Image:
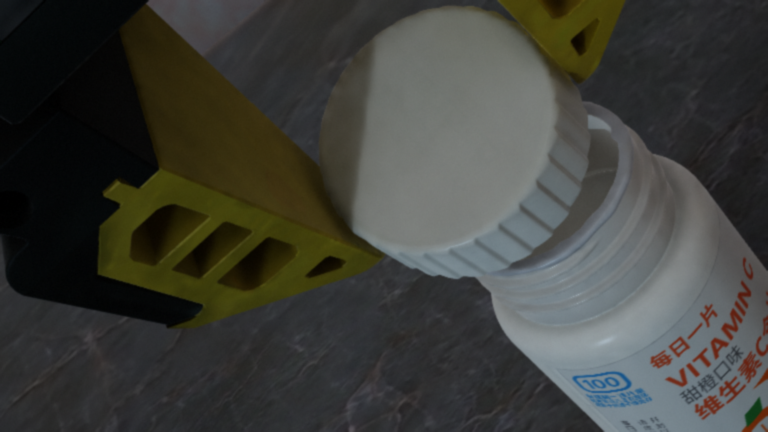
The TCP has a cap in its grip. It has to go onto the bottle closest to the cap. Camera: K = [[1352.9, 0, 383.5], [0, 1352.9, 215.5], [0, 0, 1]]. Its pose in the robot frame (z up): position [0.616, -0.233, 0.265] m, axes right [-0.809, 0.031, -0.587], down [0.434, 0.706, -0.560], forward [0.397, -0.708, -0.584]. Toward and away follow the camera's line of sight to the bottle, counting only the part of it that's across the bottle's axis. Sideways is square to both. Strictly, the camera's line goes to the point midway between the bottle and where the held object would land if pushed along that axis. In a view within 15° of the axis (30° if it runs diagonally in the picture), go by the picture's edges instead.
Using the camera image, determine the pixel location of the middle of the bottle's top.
(535, 183)
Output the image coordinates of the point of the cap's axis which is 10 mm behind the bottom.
(444, 136)
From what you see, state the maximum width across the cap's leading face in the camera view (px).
255 px
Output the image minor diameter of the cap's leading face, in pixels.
218 px
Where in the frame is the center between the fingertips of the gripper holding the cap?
(470, 153)
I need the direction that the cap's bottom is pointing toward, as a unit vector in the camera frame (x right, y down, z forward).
[0.45, 0.27, 0.85]
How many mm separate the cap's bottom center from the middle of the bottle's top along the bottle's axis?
12.7 mm
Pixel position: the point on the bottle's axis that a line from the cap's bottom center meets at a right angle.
(494, 138)
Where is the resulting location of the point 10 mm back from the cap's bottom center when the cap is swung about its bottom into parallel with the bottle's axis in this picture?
(435, 119)
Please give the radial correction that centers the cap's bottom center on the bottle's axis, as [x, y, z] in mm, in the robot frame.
[-5.1, -0.7, 0.0]
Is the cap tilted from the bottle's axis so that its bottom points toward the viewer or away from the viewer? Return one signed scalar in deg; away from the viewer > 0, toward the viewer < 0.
24
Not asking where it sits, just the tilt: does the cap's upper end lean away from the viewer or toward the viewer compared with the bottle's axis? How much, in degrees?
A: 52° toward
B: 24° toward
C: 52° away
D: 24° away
B
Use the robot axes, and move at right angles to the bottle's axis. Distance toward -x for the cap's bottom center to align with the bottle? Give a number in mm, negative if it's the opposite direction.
5.1
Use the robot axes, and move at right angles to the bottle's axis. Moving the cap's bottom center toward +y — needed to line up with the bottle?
No
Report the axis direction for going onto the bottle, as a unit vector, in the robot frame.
[0.00, 0.00, -1.00]
